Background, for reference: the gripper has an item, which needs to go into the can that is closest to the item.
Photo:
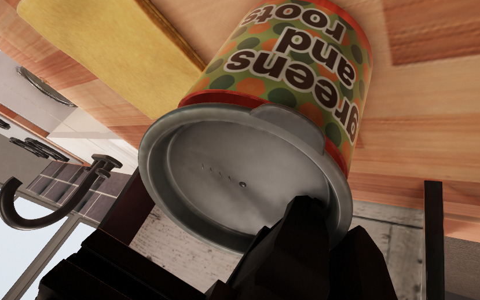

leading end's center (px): [245, 186]
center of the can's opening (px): [257, 155]
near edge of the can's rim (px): [279, 108]
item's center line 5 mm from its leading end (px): [240, 198]
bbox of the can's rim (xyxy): [180, 92, 344, 196]
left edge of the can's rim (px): [179, 119]
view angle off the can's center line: 65.1°
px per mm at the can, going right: 2.8
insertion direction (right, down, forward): [0.35, -0.78, 0.52]
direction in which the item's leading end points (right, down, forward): [0.23, -0.57, 0.79]
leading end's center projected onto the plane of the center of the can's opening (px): [260, 153]
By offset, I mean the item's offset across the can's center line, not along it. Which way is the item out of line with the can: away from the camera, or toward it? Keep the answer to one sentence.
It is out of line toward the camera.
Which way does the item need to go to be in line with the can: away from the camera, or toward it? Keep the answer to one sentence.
It needs to go away from the camera.
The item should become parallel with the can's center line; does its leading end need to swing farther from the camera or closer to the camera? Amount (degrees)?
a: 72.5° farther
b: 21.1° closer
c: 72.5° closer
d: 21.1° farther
b
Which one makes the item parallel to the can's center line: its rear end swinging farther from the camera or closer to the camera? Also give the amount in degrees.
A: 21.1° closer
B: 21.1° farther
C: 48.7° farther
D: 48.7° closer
B
